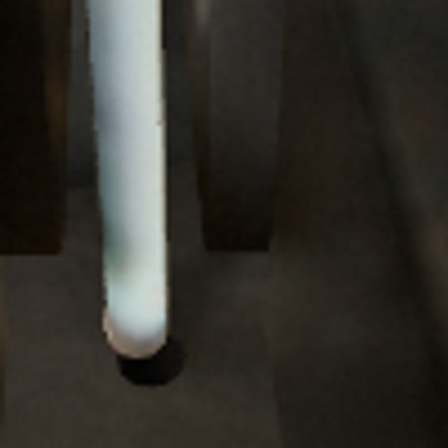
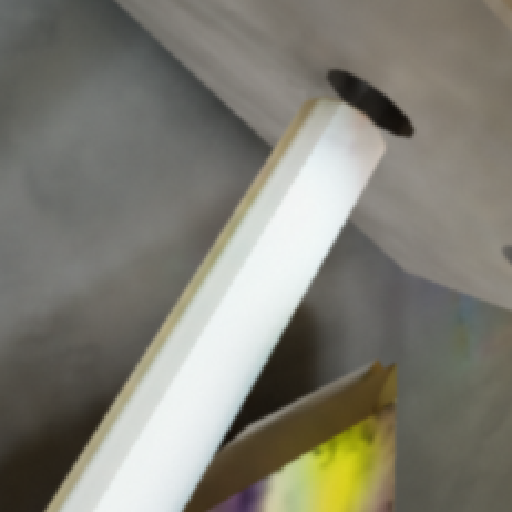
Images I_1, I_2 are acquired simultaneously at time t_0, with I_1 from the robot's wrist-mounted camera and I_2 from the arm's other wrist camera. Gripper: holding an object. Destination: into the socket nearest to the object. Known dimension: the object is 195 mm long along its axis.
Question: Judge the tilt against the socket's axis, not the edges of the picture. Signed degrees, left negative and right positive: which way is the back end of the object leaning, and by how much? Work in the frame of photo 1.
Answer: +4°

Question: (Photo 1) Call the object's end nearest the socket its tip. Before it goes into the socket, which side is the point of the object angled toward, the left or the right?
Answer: It's angled toward the left.

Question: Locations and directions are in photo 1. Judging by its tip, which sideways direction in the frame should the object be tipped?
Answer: Right

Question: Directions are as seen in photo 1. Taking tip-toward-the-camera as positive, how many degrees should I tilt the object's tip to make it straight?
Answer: 13 degrees

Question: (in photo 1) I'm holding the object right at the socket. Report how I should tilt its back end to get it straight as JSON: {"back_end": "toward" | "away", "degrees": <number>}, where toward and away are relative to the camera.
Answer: {"back_end": "away", "degrees": 13}

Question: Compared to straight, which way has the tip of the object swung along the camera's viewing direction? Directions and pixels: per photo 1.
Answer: Away from the camera

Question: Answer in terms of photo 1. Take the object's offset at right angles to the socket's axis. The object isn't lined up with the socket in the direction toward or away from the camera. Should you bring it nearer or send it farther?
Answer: Nearer

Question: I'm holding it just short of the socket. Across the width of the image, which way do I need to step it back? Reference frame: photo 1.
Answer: To the right.
